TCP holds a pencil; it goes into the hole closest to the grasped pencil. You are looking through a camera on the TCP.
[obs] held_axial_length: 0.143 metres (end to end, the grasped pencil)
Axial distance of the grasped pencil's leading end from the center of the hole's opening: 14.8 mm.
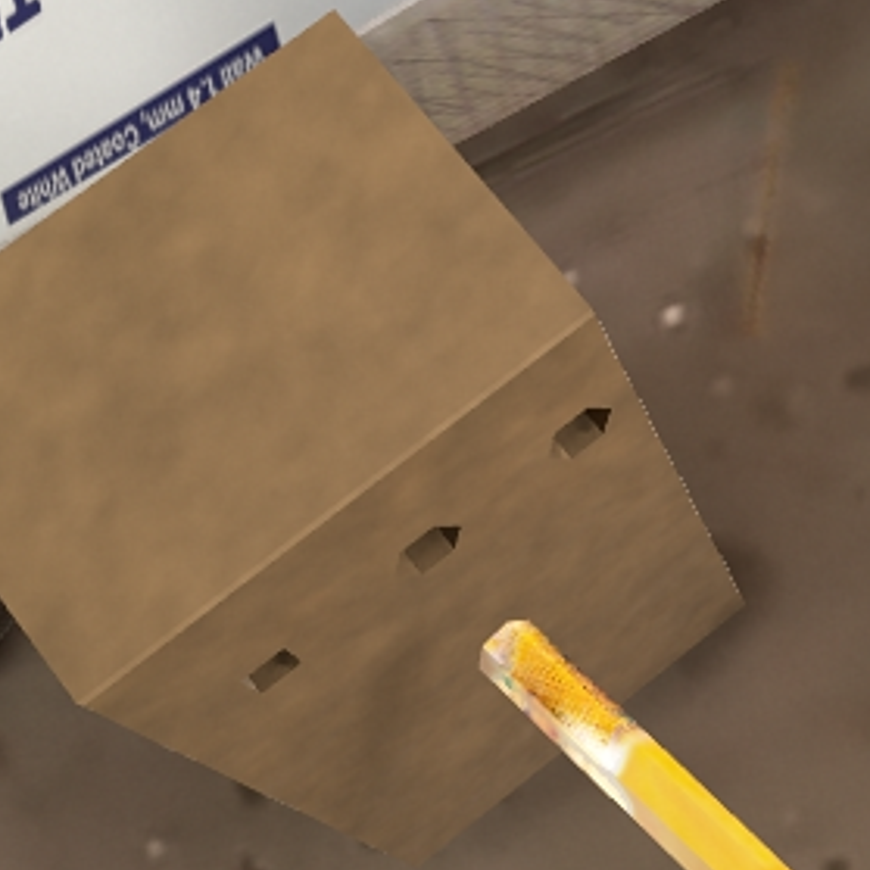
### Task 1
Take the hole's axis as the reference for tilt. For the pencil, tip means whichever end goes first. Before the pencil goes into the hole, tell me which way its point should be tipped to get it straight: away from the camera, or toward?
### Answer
Toward
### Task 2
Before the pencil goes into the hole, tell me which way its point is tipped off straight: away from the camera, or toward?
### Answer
Away
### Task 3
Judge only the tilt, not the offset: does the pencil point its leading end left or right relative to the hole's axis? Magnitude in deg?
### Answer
7 deg left
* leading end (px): (503, 643)
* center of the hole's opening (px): (427, 551)
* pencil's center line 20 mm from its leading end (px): (615, 752)
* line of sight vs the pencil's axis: 65 deg
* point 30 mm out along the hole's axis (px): (574, 735)
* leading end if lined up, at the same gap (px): (499, 640)
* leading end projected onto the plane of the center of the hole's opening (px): (432, 555)
